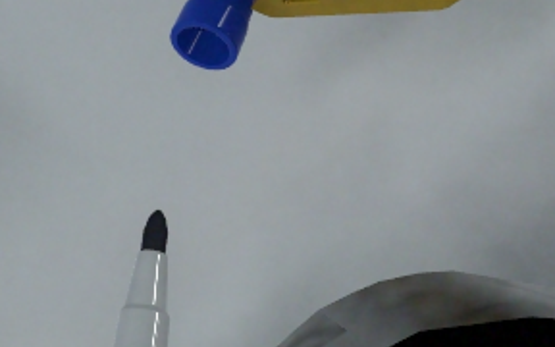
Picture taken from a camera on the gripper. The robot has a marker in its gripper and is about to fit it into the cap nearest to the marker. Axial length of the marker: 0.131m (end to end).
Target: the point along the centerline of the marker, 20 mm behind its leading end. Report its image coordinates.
(144, 314)
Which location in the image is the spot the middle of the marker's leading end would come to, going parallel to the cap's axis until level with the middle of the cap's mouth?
(224, 61)
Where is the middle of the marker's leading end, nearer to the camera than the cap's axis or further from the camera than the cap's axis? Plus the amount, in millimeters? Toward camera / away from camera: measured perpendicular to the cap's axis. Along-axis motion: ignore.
further, 1 mm
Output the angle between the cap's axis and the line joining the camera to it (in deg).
56 degrees
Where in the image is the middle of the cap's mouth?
(202, 47)
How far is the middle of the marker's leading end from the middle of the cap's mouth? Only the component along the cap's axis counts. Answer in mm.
34 mm
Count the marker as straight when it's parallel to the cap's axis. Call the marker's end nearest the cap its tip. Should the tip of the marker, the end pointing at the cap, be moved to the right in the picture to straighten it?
Yes
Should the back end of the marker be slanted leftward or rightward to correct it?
It should be slanted leftward.
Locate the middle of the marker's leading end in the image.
(158, 210)
